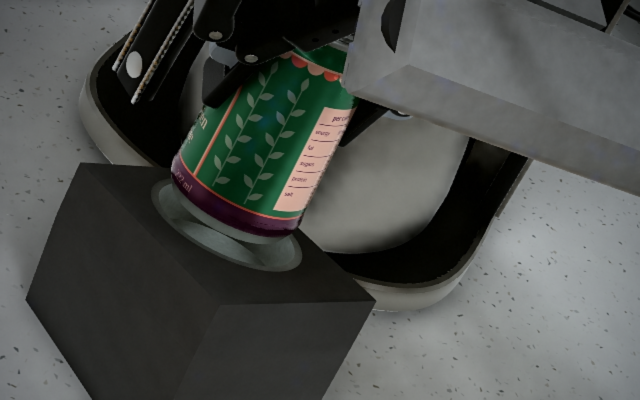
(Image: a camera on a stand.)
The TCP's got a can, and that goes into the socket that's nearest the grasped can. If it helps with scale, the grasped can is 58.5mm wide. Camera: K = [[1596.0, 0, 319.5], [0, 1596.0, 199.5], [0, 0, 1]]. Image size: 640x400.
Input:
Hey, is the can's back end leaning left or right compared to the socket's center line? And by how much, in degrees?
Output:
1° right

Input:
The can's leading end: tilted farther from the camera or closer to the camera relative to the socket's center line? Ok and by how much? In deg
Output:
2° farther

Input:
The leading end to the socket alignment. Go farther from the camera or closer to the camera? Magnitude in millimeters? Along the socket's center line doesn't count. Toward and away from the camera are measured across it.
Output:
3.7 mm closer
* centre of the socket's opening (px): (227, 223)
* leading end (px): (228, 207)
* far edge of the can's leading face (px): (239, 185)
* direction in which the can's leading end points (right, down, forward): [-0.44, 0.81, 0.38]
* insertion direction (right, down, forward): [-0.43, 0.83, 0.35]
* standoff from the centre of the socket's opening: 5.0 mm
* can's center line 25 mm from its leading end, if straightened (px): (254, 156)
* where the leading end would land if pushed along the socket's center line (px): (223, 217)
